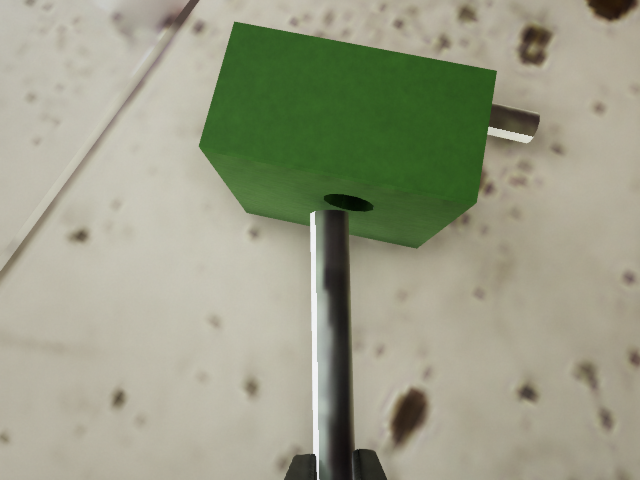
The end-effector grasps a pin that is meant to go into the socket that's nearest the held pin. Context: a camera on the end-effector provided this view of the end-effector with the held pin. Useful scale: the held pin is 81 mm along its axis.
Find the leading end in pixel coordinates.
x=329, y=214
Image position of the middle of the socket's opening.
x=348, y=203
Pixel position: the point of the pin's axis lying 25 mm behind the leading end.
x=331, y=321
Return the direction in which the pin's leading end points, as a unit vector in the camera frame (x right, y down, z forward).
[-0.02, -0.99, 0.17]
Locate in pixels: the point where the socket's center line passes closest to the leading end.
x=346, y=212
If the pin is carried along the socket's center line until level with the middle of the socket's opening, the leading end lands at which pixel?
x=331, y=205
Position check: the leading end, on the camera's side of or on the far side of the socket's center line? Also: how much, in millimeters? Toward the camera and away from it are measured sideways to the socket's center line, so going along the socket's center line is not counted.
4.7 mm to the far side
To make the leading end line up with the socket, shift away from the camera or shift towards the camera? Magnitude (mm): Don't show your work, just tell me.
4.7 mm towards
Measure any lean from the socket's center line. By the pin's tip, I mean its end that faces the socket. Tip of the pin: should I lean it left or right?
Right.
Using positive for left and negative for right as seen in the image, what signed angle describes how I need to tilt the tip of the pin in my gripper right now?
-13°
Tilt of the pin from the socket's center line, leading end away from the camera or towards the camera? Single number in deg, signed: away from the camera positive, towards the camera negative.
-1
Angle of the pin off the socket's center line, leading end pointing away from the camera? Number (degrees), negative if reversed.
-1
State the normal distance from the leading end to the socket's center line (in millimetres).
6.0
